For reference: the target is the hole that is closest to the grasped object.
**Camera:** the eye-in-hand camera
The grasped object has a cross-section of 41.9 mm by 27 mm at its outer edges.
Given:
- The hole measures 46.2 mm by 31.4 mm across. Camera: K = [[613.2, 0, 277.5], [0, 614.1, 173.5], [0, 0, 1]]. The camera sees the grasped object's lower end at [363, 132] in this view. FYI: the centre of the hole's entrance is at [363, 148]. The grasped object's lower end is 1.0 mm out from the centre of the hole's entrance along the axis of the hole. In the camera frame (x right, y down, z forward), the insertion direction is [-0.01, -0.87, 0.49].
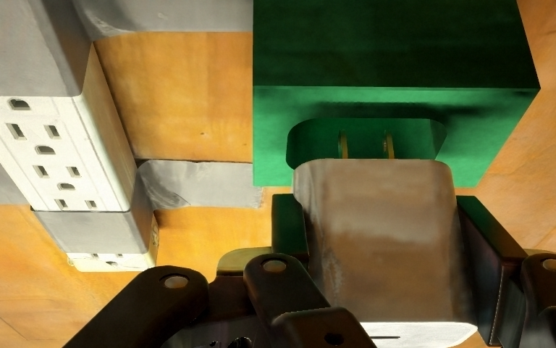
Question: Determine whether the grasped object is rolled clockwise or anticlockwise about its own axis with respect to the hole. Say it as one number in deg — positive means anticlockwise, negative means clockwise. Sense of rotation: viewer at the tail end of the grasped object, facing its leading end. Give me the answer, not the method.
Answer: 0
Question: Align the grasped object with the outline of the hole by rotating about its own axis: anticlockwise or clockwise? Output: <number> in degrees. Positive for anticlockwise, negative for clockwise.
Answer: 0
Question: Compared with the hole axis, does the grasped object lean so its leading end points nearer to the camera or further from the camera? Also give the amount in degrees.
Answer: nearer, 1°
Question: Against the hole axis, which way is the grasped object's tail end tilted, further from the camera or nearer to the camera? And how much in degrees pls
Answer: further, 1°
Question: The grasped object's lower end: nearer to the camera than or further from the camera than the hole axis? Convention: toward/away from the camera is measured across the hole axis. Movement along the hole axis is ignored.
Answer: nearer
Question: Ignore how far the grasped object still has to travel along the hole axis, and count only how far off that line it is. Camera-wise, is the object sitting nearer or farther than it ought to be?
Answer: nearer
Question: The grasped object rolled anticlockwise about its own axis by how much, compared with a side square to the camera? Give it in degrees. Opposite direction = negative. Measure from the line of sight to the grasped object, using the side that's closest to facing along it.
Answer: -12
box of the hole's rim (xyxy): [286, 117, 447, 174]
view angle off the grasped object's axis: 58°
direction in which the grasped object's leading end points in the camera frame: [-0.01, -0.88, 0.48]
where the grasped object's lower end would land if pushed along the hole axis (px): [363, 129]
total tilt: 1°
